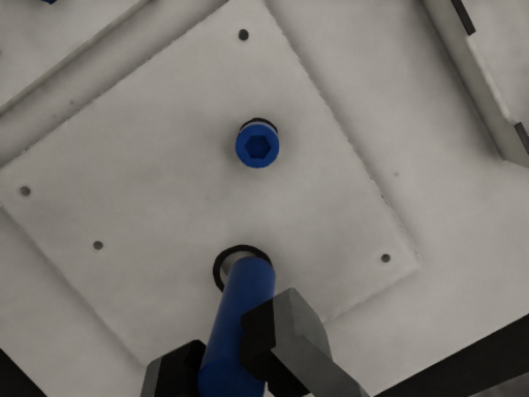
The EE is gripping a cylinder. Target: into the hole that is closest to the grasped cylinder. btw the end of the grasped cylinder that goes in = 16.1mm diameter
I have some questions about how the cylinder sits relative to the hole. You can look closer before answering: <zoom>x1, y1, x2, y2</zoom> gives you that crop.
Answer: <zoom>80, 147, 330, 397</zoom>
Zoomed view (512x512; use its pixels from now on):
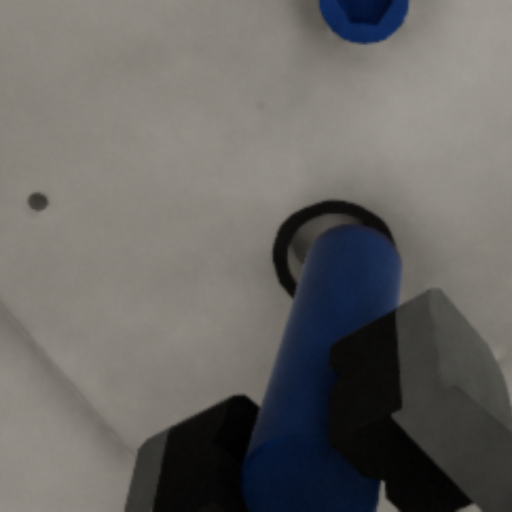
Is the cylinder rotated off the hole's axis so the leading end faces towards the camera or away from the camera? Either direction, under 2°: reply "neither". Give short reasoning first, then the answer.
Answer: Leading end at (354, 265)
30 mm back along its center line: (329, 379)
If it were straight, that would be at (348, 367)
The difference has a component of 13.9 px away from the camera
At about 6.57 px/mm, that's 13.9 / 6.57 = 2.1 mm
Its back end leans asin(2.1 / 30) = 4° that way, so its leading end points towards the camera
=> towards
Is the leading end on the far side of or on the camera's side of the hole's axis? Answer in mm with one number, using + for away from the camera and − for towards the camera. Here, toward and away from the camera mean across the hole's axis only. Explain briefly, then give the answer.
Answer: Leading end at (354, 265), hole at (335, 258)
Gap along the axis ≈ 9.1 mm
Pushed straight in, it lands at (355, 242)
Its miss has a component of 17.6 px towards the camera
Scale that way ≈ 5.2 px/mm
Offset = 17.6 / 5.2 = 3.4 mm
=> -3.4
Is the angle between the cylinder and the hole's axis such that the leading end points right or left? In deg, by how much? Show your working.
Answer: Leading end at (354, 265)
30 mm back along its center line: (329, 379)
If it were straight, that would be at (348, 367)
The difference has a component of 18.3 px left
At about 7.49 px/mm, that's 18.3 / 7.49 = 2.4 mm
Its back end leans asin(2.4 / 30) = 5° that way, so its leading end points right
=> right, 5°
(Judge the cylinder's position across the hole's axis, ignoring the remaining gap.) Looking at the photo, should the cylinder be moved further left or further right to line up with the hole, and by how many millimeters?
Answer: Further left, 3.2 mm
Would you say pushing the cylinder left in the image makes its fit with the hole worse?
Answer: No
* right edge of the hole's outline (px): (384, 262)
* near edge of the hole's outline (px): (339, 213)
